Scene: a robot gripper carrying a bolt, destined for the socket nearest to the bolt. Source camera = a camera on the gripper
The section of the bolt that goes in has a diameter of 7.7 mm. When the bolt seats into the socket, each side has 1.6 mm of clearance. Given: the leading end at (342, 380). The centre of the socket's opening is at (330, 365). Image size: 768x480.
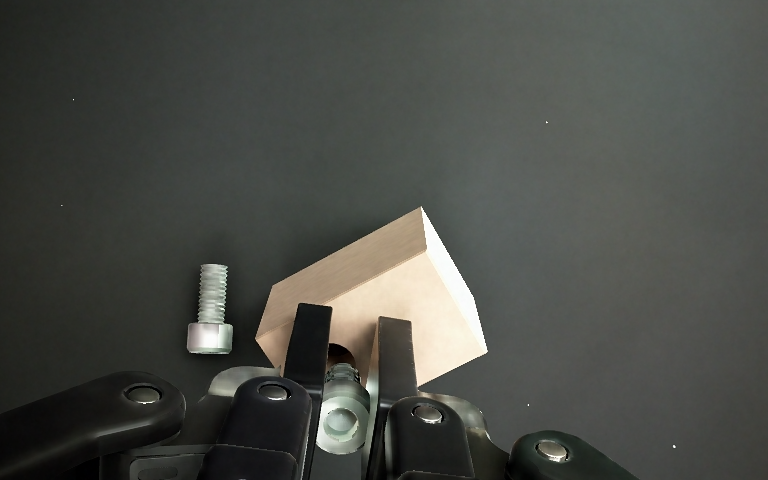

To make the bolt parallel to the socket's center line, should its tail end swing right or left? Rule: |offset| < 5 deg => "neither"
neither
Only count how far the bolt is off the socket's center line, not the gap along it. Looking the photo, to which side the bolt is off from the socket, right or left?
Right
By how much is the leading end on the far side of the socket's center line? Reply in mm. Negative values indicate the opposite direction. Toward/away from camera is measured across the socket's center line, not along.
1.8
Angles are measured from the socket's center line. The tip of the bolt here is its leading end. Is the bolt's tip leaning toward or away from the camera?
It's leaning away from the camera.
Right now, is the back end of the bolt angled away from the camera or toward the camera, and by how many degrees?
Toward the camera, 11 degrees
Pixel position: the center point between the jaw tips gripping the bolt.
(347, 352)
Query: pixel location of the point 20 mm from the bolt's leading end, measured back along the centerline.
(341, 415)
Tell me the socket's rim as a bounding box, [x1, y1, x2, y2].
[305, 343, 355, 388]
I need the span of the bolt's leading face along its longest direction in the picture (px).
36 px
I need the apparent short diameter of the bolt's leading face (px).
34 px
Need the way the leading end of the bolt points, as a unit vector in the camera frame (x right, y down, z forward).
[-0.04, -0.16, 0.99]
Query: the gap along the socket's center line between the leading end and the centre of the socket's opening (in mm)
2.3 mm
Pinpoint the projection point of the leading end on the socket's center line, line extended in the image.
(329, 371)
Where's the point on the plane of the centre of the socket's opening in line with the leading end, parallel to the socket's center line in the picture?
(343, 374)
